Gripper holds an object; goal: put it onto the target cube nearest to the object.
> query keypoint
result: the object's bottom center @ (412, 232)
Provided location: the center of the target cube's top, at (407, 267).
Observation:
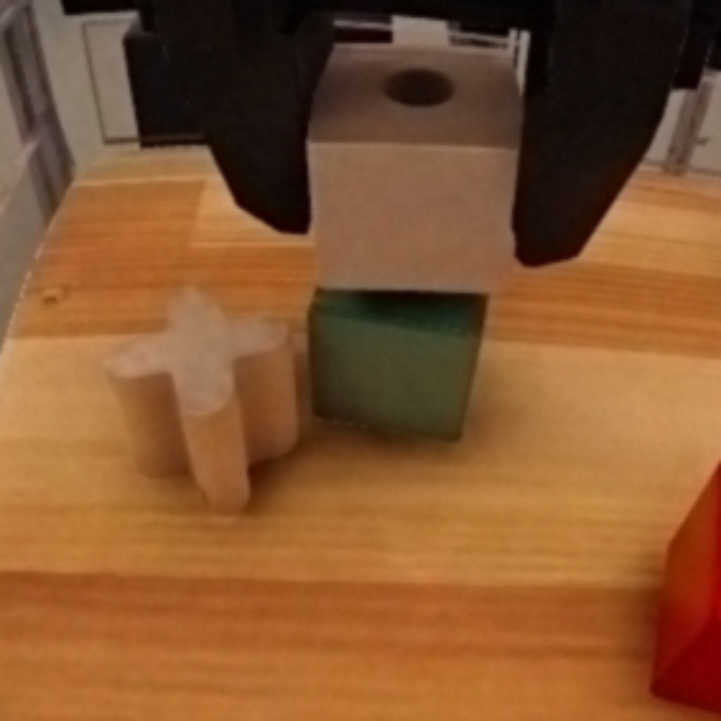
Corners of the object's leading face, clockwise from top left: (327, 178), (494, 184), (508, 297), (317, 291)
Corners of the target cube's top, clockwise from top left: (345, 209), (497, 234), (480, 337), (306, 307)
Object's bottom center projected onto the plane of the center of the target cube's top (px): (409, 264)
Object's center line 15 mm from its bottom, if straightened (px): (418, 158)
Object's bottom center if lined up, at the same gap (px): (410, 234)
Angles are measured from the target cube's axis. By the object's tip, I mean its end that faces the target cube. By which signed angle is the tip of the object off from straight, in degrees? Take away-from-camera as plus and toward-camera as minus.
+6°
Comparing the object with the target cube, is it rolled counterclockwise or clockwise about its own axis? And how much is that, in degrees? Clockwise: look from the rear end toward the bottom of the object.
10 deg counterclockwise
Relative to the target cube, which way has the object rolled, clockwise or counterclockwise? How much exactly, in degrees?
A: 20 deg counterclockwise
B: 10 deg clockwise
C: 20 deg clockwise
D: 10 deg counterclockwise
D
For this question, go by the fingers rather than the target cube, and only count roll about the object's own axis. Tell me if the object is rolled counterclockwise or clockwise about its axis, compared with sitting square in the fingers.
Counterclockwise
